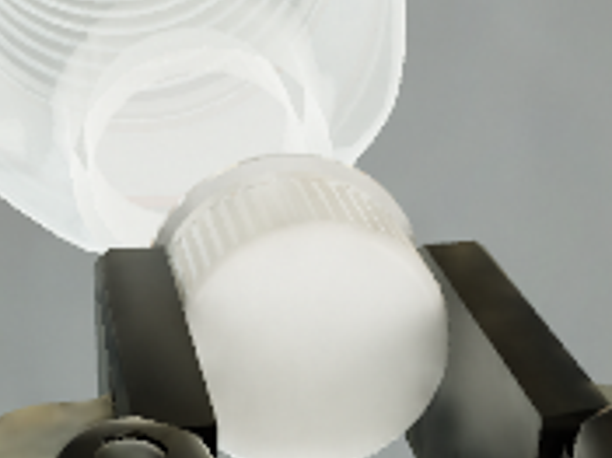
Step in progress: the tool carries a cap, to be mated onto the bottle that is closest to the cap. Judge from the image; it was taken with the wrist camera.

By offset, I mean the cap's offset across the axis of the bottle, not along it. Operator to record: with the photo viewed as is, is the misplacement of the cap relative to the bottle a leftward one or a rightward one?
Rightward
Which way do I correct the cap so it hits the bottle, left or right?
left
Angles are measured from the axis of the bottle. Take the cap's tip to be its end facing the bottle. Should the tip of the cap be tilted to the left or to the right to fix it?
The tip should be tilted to the right.
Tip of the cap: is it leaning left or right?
Left.
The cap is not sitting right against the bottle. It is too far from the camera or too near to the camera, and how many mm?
Too far from the camera, by 9.3 mm.
